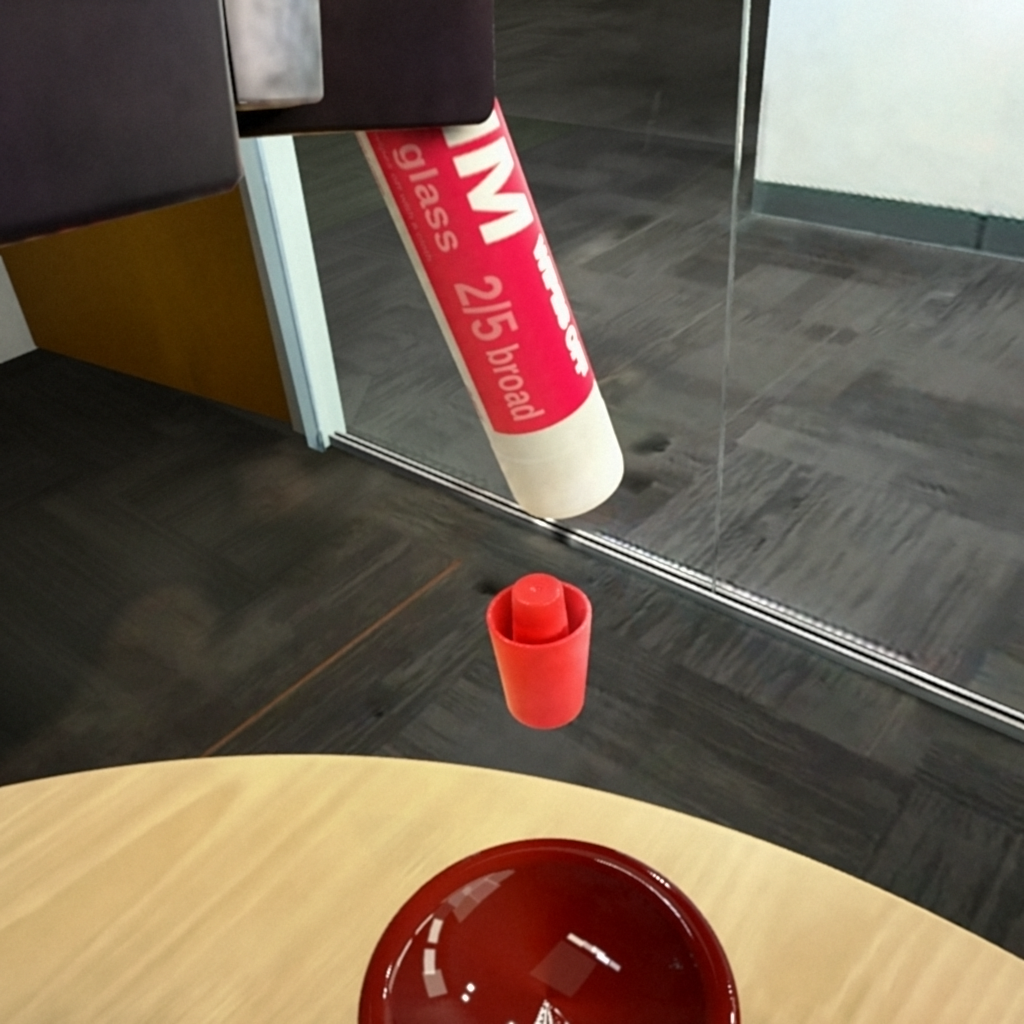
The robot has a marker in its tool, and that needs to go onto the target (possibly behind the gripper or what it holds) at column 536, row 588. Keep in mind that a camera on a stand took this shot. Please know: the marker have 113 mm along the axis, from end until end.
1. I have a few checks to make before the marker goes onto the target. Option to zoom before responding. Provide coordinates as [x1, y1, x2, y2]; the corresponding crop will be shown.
[280, 230, 750, 700]
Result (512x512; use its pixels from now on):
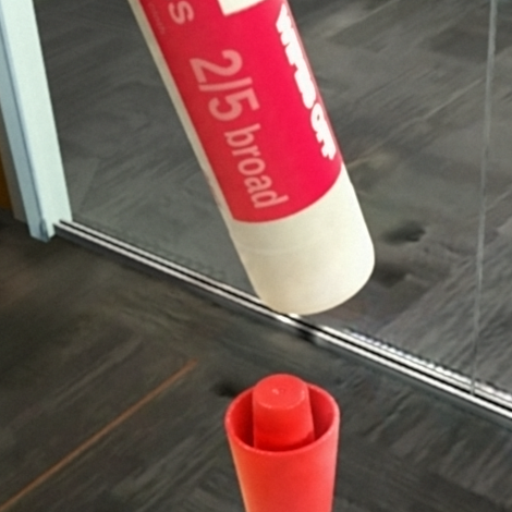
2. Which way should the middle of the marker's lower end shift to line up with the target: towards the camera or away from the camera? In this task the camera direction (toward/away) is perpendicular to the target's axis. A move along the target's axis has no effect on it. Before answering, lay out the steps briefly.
Lower end at (315, 272), target at (279, 390)
Gap along the axis ≈ 25.5 mm
Pushed straight on, it lands at (321, 407)
Its miss has a component of 19.2 px towards the camera
Scale that way ≈ 3.94 px/mm
Offset = 19.2 / 3.94 = 4.9 mm
Final answer: Away
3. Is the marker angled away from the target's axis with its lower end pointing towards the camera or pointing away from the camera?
Away
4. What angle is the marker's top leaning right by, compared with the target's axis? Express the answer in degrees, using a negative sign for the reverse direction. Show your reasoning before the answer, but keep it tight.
Lower end at (315, 272)
30 mm back along its center line: (248, 103)
If it were straight, that would be at (306, 79)
The difference has a component of 59.6 px left
At about 7.73 px/mm, that's 59.6 / 7.73 = 7.7 mm
Its top leans asin(7.7 / 30) = 15° that way, so its lower end points right
Final answer: -15
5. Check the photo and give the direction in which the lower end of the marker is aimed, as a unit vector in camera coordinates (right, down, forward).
[0.32, 0.70, 0.63]
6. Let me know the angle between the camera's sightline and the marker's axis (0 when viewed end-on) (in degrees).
51
